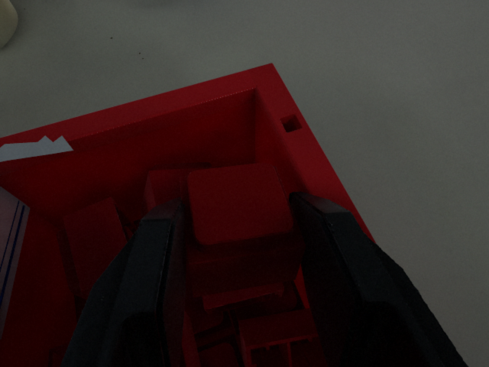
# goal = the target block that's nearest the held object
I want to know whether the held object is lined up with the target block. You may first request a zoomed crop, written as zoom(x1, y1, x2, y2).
zoom(170, 170, 350, 350)
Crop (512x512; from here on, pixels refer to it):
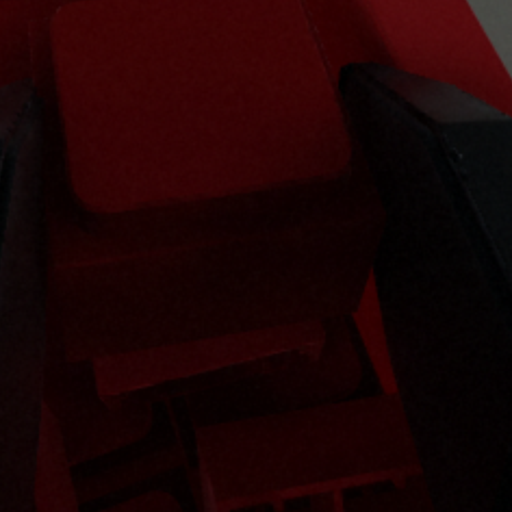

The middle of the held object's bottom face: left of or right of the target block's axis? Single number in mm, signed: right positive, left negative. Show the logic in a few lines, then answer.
Bottom at (189, 212), target block at (197, 297)
Gap along the axis ≈ 24.9 mm
Pushed straight on, it lands at (198, 271)
Its miss has a component of 0.9 px right
Scale that way ≈ 7.3 px/mm
Offset = 0.9 / 7.3 = 0.1 mm
Final answer: 0.1

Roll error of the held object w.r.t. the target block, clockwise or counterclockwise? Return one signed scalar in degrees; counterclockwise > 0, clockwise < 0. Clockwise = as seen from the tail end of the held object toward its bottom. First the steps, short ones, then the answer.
Across its bottom, its midline runs from (54, 233) to (319, 192)
Matched to the target block, that would run from (55, 237) to (317, 188)
So it's rolled about 2° clockwise
Final answer: -2

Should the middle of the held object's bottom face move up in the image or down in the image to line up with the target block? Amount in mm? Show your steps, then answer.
Bottom at (189, 212), target block at (197, 297)
Gap along the axis ≈ 24.9 mm
Pushed straight on, it lands at (198, 271)
Its miss has a component of 26.9 px up in the image
Scale that way ≈ 7.31 px/mm
Offset = 26.9 / 7.31 = 3.7 mm
Final answer: Down, 3.7 mm

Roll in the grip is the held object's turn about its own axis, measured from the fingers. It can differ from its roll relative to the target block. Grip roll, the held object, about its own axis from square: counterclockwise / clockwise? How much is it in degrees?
Counterclockwise, 7°

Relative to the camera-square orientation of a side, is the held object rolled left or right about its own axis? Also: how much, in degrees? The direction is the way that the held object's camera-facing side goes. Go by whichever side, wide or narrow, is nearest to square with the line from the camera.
Right, 12°

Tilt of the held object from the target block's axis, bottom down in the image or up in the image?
Down
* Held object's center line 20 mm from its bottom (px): (193, 102)
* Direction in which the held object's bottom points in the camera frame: [-0.04, 0.68, 0.73]
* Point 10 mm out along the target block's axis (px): (194, 278)
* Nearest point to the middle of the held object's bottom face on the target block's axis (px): (188, 243)
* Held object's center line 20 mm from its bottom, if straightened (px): (179, 145)
